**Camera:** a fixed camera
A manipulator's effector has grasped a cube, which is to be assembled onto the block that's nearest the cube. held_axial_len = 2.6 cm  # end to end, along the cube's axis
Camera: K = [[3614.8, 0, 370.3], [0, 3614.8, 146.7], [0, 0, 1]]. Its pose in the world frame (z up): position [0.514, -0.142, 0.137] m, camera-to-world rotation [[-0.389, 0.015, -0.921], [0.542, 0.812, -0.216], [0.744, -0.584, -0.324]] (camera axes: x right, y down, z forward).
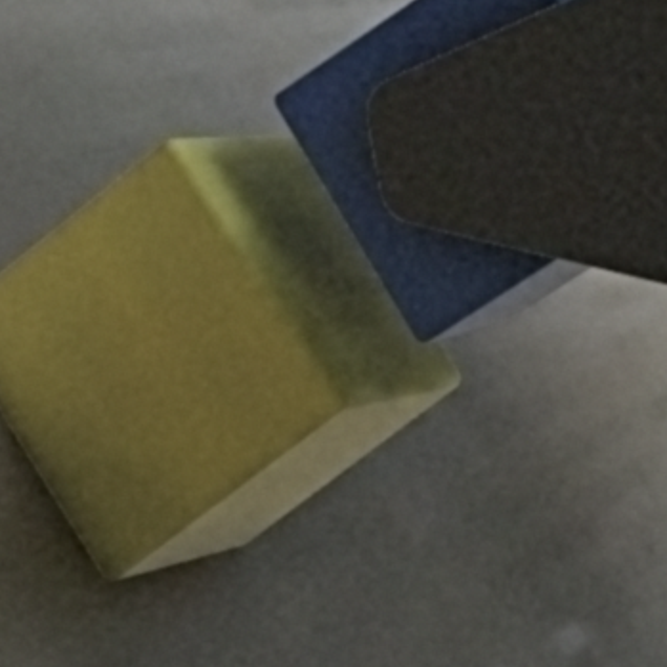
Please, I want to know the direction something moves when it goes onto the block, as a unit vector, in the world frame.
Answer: [0.00, 0.00, -1.00]
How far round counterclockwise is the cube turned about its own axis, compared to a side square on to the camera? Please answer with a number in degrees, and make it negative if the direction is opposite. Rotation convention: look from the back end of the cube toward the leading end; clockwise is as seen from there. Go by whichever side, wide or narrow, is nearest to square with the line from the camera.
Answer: -7
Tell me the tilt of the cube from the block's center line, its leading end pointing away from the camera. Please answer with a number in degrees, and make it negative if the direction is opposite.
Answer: 0
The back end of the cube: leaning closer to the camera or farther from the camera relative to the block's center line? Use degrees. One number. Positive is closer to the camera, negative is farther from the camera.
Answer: 0
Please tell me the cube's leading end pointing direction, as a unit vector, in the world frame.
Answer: [0.02, -0.07, -1.00]
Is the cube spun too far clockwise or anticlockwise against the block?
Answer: anticlockwise
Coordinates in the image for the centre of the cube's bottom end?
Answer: (394, 211)
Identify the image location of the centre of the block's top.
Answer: (323, 260)
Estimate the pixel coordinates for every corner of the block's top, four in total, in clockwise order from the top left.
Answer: (167, 132), (302, 129), (469, 380), (346, 405)
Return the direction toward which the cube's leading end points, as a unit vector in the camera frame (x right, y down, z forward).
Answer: [-0.79, 0.53, 0.32]
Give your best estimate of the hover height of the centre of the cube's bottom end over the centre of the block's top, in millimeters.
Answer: 7.6 mm
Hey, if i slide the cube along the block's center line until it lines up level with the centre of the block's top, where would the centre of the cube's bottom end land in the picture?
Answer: (328, 262)
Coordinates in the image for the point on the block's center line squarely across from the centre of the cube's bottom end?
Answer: (389, 209)
